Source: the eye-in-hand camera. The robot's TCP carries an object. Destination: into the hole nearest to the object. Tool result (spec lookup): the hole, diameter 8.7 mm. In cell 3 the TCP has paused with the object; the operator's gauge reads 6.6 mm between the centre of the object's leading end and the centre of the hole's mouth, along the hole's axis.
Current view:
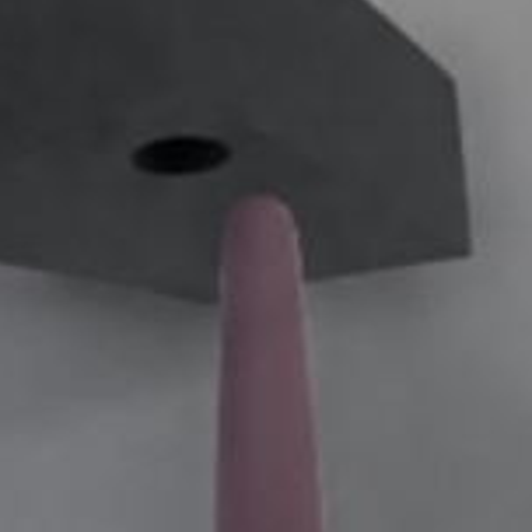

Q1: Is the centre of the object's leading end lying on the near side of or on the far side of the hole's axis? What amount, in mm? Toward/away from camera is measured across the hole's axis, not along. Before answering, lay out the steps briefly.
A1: Leading end at [259, 200], hole at [180, 156]
Gap along the axis ≈ 6.6 mm
Pushed straight in, it lands at [255, 132]
Its miss has a component of 19.7 px to the near side
Scale that way ≈ 4.55 px/mm
Offset = 19.7 / 4.55 = 4.3 mm
So: near side, 4.3 mm
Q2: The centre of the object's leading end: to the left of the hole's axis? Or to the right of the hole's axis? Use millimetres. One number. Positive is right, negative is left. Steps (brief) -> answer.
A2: Leading end at [259, 200], hole at [180, 156]
Gap along the axis ≈ 6.6 mm
Pushed straight in, it lands at [255, 132]
Its miss has a component of 75.8 px right
Scale that way ≈ 12.03 px/mm
Offset = 75.8 / 12.03 = 6.3 mm
So: 6.3
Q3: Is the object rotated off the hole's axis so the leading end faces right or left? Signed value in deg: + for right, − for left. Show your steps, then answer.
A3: Leading end at [259, 200]
20 mm back along its center line: [266, 429]
If it were straight, that would be at [271, 429]
The difference has a component of 5.7 px left
At about 12.64 px/mm, that's 5.7 / 12.64 = 0.5 mm
Its rear end leans asin(0.5 / 20) = 1° that way, so its leading end points right
So: 1
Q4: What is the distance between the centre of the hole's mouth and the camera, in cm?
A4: 8.4 cm
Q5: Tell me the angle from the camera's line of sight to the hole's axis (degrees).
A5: 66°
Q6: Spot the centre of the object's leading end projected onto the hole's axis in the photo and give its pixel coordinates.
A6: [183, 221]
